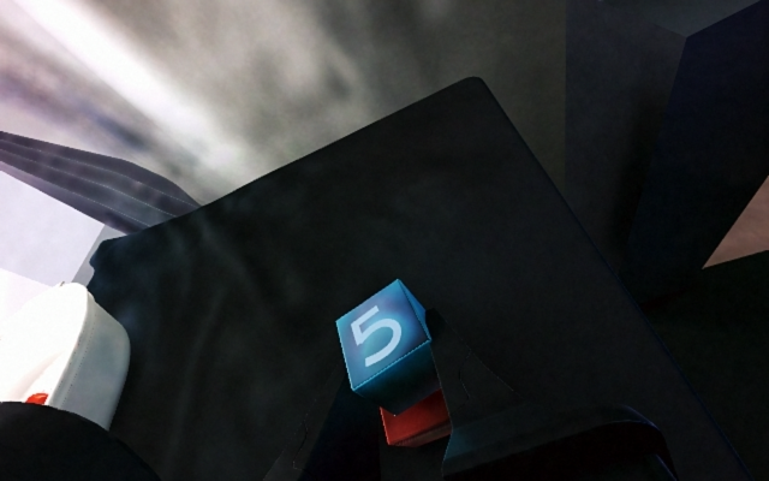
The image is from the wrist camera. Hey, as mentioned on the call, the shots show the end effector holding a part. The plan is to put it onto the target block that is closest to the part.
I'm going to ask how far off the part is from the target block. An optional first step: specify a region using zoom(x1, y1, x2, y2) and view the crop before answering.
zoom(290, 241, 530, 481)
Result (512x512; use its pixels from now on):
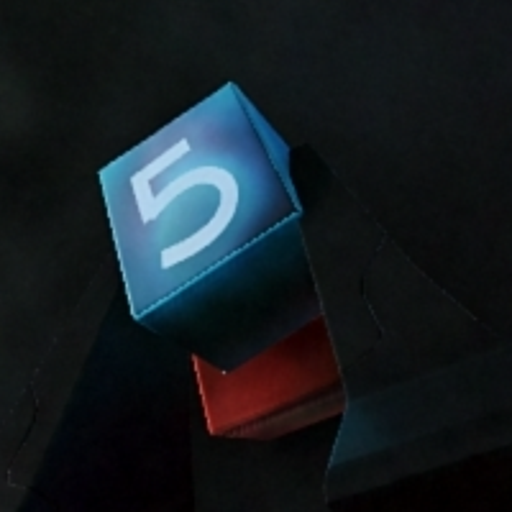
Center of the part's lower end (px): [265, 258]
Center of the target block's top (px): [258, 319]
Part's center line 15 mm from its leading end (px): [229, 225]
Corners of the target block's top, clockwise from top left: [172, 272], [302, 214], [362, 377], [208, 437]
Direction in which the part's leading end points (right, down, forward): [0.49, 0.62, 0.61]
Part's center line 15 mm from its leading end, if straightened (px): [235, 237]
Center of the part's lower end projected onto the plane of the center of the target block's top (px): [275, 264]
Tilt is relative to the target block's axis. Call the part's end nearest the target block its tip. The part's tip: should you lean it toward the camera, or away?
away
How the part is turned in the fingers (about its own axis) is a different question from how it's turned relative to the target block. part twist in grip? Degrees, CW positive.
-11°
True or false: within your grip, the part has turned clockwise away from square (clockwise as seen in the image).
False
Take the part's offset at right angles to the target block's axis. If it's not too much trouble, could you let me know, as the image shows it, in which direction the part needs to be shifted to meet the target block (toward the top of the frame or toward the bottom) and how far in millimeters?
Toward the bottom of the frame, 10.3 mm
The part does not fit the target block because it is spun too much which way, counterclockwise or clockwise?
counterclockwise
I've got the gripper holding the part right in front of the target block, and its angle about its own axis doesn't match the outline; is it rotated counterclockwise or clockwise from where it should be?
It's rotated 9° counterclockwise from where it should be.
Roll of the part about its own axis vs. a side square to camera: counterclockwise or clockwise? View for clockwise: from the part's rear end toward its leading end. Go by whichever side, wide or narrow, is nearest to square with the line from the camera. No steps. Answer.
Clockwise
